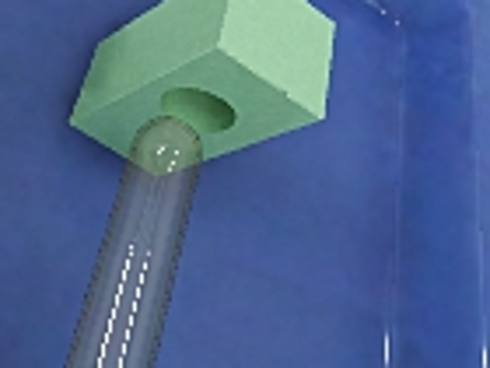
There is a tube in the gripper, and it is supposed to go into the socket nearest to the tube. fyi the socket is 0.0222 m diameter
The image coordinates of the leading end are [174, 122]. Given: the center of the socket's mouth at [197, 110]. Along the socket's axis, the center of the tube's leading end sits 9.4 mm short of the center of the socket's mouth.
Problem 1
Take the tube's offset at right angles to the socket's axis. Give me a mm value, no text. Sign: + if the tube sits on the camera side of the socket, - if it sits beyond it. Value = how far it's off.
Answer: 7

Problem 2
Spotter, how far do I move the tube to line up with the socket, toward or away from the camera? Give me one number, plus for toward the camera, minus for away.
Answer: -7 mm

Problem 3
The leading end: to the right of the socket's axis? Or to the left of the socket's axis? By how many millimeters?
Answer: left, 5 mm

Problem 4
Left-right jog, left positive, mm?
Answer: -5 mm
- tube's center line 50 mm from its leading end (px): [123, 313]
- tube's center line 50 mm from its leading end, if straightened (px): [123, 312]
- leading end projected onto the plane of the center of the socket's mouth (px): [182, 93]
